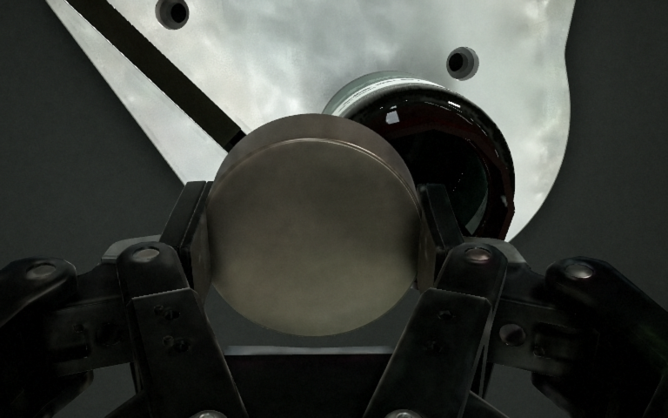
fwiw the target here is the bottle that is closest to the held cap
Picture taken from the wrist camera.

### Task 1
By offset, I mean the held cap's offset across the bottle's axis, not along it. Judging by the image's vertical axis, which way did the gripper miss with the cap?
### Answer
Up

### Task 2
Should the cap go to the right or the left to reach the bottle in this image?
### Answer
The right

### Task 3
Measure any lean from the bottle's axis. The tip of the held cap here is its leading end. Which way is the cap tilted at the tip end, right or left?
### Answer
Right

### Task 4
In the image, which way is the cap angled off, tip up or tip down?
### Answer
Tip up

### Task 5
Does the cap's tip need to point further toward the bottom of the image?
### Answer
Yes
